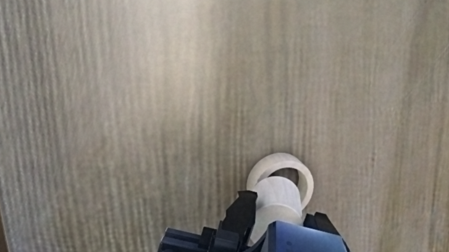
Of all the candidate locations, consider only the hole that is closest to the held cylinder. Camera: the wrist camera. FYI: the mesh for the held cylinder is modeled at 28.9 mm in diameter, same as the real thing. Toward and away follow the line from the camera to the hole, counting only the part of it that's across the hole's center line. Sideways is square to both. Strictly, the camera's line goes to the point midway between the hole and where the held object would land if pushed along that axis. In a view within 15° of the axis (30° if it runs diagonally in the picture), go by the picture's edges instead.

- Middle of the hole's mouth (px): [284, 191]
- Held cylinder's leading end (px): [275, 197]
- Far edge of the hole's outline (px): [296, 208]
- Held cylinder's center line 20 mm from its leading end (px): [275, 217]
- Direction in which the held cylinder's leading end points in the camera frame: [-0.09, -0.29, 0.95]
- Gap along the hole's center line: 9.6 mm
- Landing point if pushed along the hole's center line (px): [270, 190]
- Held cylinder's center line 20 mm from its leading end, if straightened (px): [287, 214]
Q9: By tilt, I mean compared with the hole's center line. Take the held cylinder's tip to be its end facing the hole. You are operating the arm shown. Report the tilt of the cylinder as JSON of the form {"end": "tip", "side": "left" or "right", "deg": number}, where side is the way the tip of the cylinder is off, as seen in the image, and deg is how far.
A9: {"end": "tip", "side": "right", "deg": 17}
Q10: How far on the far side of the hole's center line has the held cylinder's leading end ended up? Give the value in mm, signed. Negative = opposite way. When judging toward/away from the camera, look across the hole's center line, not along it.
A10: -7.0
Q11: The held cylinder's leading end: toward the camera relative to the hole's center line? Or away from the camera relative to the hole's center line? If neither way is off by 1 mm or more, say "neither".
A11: Toward
